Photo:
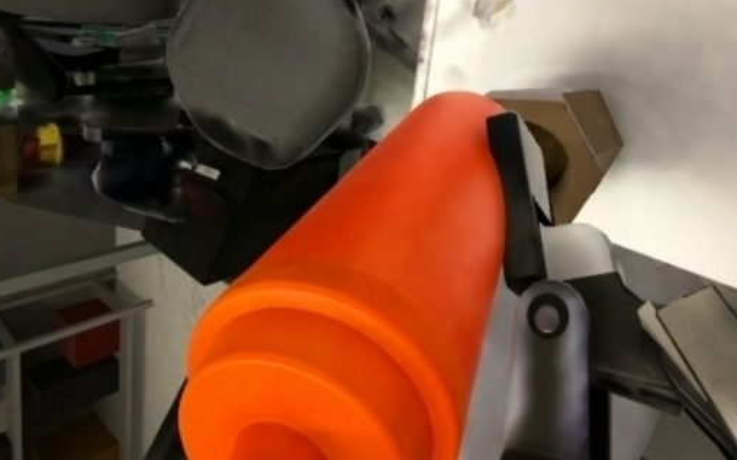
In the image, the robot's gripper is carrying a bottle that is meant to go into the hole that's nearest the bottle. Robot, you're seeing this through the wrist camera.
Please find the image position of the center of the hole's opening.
[517, 171]
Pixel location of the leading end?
[462, 150]
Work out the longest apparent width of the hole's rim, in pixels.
104 px
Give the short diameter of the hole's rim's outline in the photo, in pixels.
99 px
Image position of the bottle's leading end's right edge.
[525, 153]
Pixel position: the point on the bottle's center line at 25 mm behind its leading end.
[440, 189]
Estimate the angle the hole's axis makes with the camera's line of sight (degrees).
14 deg
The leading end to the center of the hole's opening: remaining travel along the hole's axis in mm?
Can't tell exactly when looking along the axis: roughly 39 to 59 mm. A look from the side would help.
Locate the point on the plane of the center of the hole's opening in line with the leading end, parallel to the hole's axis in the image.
[484, 126]
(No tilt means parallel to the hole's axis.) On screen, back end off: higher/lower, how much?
Lower, 10°
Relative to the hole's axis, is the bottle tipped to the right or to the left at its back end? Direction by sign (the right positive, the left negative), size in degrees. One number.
-2
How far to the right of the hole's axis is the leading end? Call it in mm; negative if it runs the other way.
-12
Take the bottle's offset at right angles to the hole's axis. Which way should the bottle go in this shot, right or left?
It should go right.
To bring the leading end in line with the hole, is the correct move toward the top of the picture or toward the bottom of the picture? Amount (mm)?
down, 16 mm
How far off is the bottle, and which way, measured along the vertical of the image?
16 mm toward the top
